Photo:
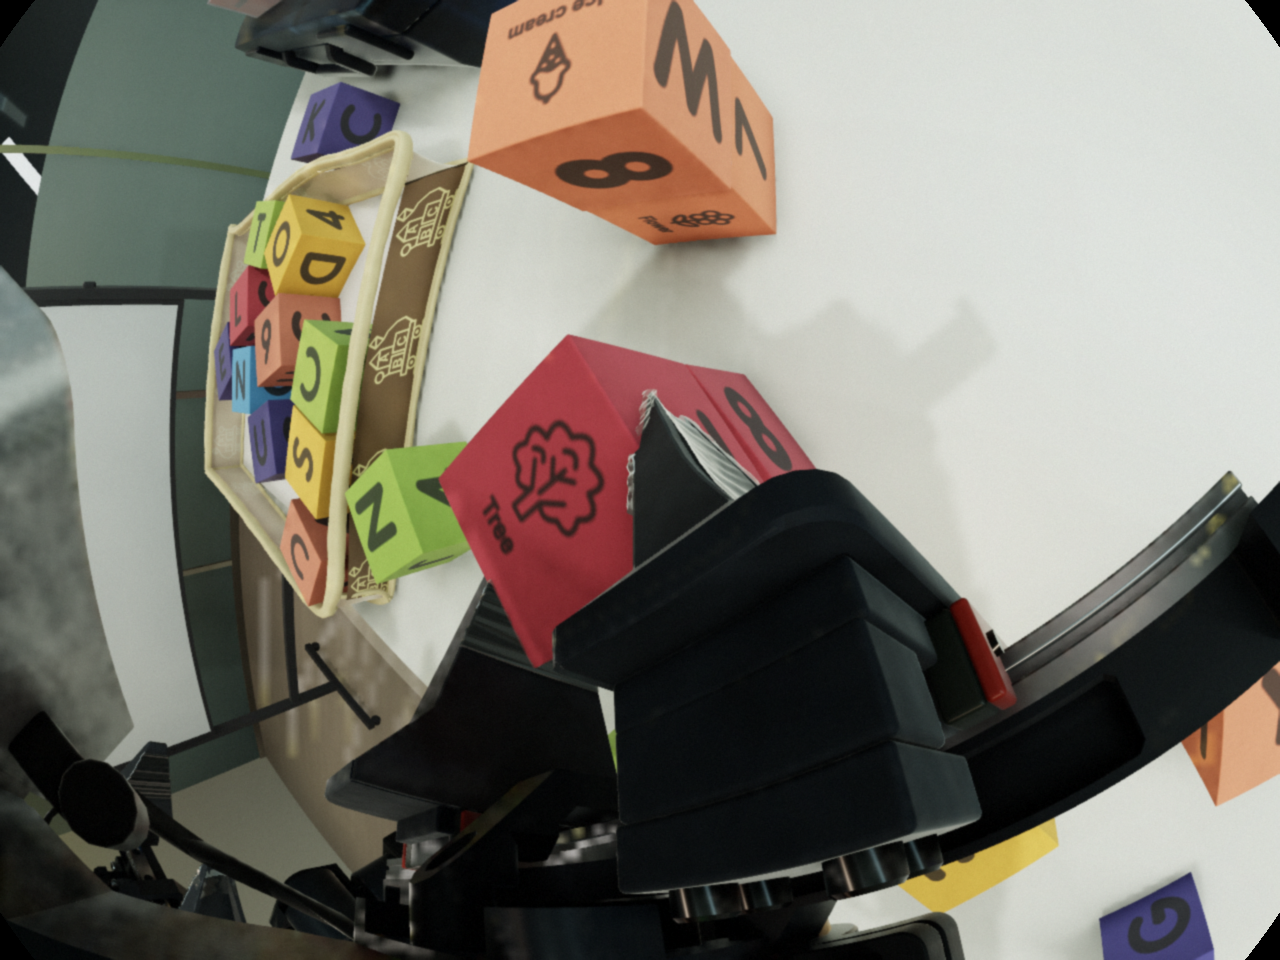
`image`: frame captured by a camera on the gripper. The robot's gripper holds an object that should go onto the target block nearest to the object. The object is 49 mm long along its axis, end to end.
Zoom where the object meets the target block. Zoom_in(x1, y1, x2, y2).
zoom_in(470, 230, 860, 620)
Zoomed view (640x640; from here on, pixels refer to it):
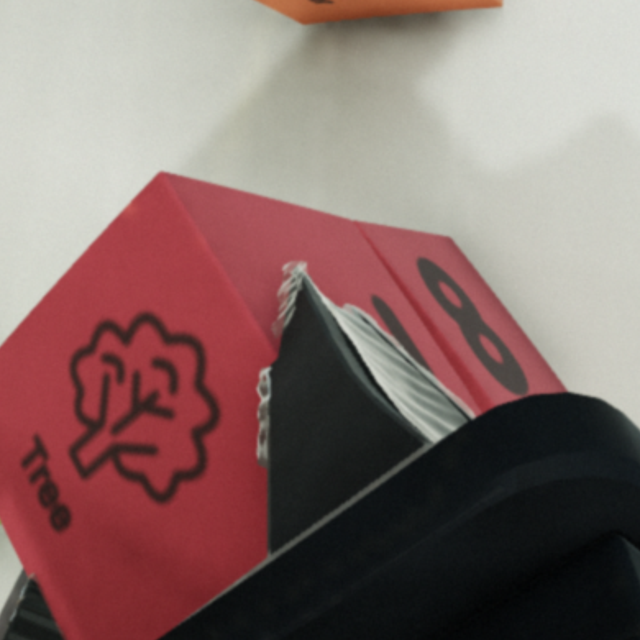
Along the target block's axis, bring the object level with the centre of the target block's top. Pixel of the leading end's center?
(334, 424)
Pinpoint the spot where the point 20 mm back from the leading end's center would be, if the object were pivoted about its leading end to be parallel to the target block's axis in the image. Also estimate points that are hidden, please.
(259, 448)
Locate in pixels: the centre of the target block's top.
(336, 425)
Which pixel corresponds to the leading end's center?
(321, 428)
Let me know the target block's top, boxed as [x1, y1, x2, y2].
[169, 216, 538, 616]
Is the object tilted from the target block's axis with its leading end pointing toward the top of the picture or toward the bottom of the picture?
Down
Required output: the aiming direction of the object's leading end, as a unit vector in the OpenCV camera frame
[0.51, -0.07, 0.85]
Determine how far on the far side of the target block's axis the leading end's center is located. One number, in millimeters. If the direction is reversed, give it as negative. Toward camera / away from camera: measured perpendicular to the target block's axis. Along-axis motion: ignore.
0
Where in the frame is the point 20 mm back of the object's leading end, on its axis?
(257, 441)
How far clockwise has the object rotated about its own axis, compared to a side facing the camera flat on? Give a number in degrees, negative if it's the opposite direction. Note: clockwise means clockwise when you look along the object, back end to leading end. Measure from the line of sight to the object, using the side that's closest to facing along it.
-24
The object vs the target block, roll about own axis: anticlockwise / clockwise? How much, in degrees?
2° clockwise
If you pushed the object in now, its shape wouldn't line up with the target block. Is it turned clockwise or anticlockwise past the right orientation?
It's turned clockwise past it.
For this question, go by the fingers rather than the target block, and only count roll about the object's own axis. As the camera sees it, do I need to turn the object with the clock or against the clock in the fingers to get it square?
against
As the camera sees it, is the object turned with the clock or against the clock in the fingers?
with
